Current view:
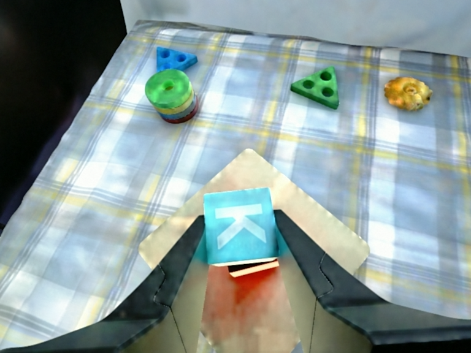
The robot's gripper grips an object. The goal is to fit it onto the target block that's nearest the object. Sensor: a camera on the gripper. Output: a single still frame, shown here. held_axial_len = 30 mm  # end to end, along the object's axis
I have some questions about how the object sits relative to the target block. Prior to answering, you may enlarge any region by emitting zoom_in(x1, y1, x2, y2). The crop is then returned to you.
zoom_in(190, 180, 320, 310)
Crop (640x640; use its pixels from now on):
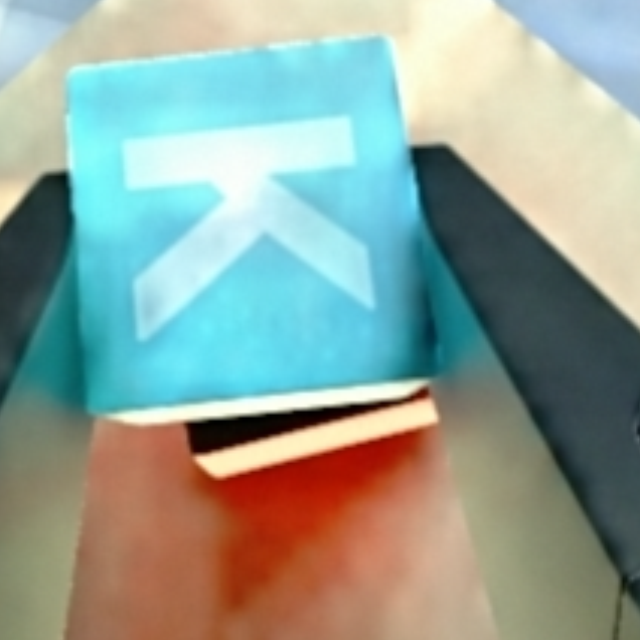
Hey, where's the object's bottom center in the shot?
x=256, y=266
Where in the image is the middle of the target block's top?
x=293, y=286
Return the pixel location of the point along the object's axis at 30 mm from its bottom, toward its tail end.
x=245, y=215
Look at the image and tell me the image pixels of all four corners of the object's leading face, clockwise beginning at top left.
x=111, y=146, x=372, y=117, x=412, y=395, x=130, y=425
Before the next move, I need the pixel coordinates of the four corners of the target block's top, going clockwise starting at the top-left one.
x=132, y=190, x=387, y=126, x=468, y=390, x=189, y=462
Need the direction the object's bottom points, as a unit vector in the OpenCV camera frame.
[0.05, 0.35, 0.93]
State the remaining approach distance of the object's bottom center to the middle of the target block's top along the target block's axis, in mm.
Unclear from nearly end-on: probably 0 to 10 mm. A look from the side would settle it.
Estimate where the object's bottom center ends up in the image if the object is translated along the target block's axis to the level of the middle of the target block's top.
x=257, y=273
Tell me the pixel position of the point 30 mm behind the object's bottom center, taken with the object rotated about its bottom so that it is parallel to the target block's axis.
x=239, y=189
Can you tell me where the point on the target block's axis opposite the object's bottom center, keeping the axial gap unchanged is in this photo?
x=292, y=278
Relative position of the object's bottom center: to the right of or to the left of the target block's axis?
left
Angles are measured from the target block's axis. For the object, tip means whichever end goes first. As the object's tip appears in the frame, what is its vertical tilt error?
Tip tilted up
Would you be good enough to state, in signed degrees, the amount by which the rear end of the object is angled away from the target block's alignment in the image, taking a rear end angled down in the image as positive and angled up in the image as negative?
+4°
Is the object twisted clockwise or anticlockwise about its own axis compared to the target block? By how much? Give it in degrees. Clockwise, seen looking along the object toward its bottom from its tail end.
clockwise, 8°
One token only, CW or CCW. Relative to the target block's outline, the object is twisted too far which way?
CW
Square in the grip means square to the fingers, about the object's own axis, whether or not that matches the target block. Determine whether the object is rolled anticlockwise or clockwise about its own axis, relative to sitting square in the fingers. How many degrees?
anticlockwise, 2°
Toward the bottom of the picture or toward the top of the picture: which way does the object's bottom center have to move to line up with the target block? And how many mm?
down, 1.4 mm
